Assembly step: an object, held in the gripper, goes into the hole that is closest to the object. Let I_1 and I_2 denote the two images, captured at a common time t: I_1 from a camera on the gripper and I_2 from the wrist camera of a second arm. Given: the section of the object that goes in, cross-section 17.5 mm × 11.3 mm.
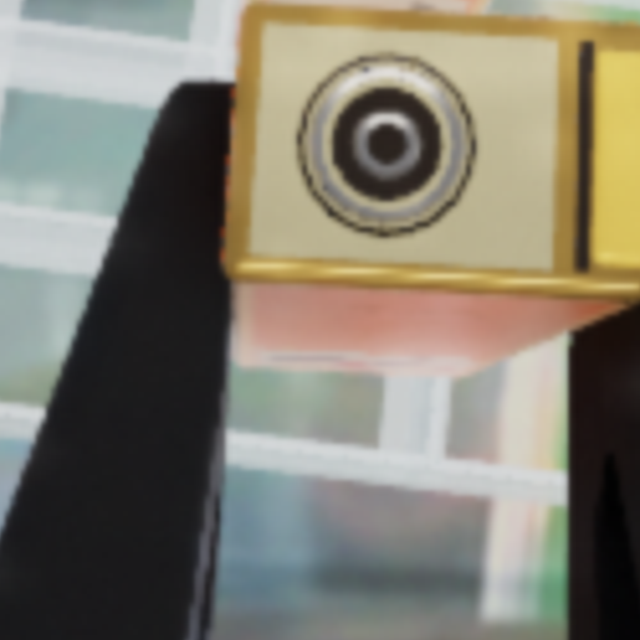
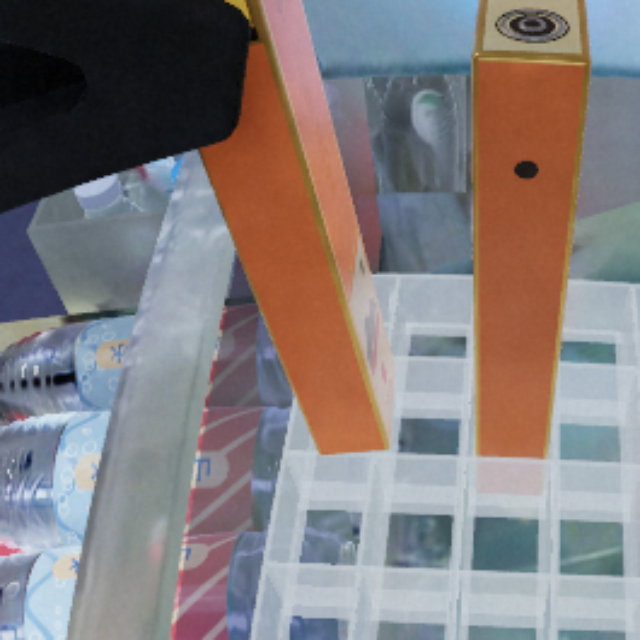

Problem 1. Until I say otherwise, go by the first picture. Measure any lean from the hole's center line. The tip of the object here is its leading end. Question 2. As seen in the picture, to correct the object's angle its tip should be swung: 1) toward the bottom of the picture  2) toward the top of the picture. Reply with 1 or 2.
1
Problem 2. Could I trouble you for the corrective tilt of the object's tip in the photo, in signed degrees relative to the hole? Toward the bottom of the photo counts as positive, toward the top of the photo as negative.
+5°
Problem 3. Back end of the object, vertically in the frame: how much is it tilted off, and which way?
5°, down
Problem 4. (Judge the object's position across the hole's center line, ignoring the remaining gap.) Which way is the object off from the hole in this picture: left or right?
right
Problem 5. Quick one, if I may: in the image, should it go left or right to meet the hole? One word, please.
left
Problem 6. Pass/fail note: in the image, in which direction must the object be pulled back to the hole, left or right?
Left
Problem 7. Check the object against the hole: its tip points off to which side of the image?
Right
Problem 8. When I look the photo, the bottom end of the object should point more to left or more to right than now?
left
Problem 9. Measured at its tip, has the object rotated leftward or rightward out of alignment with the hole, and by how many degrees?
Rightward, 4°
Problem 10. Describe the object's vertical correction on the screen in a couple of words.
Move it down
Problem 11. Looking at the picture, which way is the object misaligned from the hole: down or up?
Up
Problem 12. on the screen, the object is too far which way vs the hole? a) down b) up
b
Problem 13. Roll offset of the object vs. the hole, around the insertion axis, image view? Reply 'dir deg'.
ccw 4
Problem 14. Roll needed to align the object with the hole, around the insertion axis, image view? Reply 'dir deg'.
cw 4
